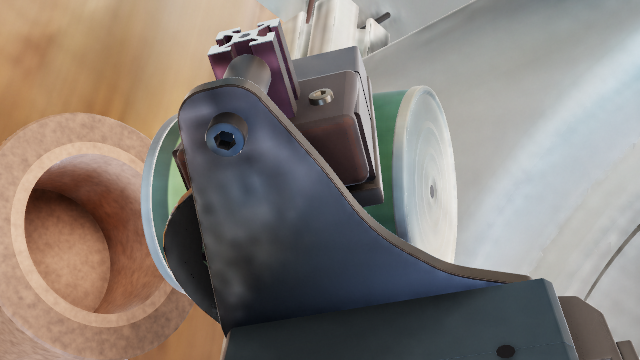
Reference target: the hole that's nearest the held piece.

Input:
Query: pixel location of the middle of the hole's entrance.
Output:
(104, 231)
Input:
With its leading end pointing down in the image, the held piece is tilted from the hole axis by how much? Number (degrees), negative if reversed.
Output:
-18
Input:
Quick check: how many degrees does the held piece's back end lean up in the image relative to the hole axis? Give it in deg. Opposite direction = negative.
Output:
-18
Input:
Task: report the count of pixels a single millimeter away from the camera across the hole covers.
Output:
3.2
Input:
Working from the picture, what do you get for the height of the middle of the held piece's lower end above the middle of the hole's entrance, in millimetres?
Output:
40.0 mm
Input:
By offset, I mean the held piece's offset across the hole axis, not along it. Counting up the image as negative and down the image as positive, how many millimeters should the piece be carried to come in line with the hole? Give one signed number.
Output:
-2.8 mm
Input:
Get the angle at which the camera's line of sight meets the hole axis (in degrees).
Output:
34°
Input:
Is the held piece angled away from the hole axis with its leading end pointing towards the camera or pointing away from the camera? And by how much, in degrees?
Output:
Towards, 14°
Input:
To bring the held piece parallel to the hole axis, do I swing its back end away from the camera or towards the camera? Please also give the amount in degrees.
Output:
Towards, 14°
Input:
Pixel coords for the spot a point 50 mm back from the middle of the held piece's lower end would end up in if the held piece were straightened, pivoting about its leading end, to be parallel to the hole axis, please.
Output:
(353, 133)
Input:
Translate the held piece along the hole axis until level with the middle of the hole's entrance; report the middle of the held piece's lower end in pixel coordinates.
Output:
(106, 242)
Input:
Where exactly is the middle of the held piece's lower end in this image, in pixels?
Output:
(195, 202)
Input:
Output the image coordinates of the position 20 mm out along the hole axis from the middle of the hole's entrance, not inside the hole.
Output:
(145, 212)
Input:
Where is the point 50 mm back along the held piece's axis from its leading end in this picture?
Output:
(399, 192)
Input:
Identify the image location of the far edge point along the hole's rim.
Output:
(164, 205)
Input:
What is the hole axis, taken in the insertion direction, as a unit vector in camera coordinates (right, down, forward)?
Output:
[-0.72, 0.29, 0.64]
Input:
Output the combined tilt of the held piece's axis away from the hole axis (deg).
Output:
23°
